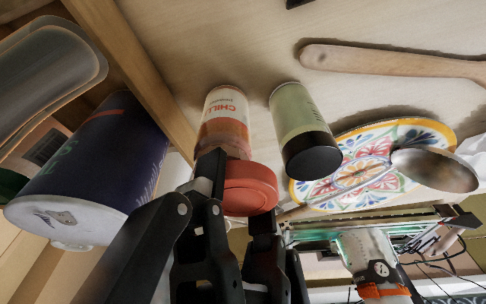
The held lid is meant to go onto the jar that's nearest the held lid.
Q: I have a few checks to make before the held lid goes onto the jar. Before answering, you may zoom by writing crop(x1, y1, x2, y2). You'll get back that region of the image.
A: crop(130, 70, 330, 270)
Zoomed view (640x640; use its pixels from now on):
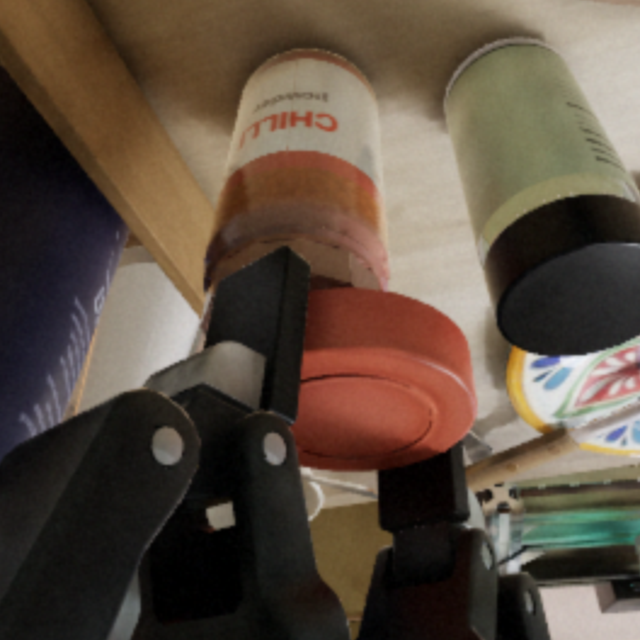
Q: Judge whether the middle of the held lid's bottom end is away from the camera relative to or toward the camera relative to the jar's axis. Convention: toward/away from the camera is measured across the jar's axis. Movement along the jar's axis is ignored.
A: toward
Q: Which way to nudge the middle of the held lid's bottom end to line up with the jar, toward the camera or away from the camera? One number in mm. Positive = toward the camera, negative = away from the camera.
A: -12
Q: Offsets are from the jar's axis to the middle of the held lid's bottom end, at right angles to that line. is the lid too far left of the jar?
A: no
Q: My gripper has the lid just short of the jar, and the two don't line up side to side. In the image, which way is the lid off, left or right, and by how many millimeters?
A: Right, 15 mm
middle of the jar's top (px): (293,332)
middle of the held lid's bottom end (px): (351,363)
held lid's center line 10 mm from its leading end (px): (350,401)
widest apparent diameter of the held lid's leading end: 237 px
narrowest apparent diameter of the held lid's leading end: 133 px
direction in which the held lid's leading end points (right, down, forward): [0.00, -0.74, 0.68]
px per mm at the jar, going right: 3.7
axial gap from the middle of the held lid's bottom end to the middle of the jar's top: 18 mm
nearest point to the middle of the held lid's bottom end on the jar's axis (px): (290,391)
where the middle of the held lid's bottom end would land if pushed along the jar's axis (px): (349,303)
